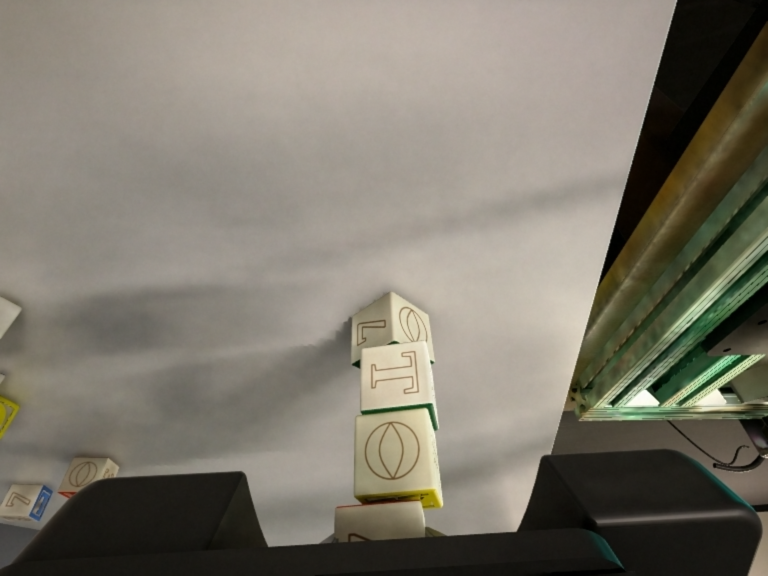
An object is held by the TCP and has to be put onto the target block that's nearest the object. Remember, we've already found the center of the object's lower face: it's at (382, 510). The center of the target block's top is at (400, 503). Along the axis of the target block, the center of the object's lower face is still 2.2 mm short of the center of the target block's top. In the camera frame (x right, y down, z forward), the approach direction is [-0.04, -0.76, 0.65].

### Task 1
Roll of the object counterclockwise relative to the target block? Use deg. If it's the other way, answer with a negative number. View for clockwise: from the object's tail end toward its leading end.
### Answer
-5
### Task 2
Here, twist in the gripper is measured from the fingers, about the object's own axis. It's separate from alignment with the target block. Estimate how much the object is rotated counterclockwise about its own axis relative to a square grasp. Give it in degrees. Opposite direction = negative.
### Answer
+8
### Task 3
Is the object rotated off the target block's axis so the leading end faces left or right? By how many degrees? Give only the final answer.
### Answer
left, 1°
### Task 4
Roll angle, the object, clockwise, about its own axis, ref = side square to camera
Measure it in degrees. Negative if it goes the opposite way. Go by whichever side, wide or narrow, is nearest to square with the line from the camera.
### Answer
-6
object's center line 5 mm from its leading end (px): (383, 526)
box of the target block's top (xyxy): [352, 490, 443, 514]
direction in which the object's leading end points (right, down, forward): [-0.06, -0.76, 0.65]
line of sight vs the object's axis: 80°
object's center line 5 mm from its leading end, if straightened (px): (382, 526)
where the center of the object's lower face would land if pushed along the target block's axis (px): (382, 504)
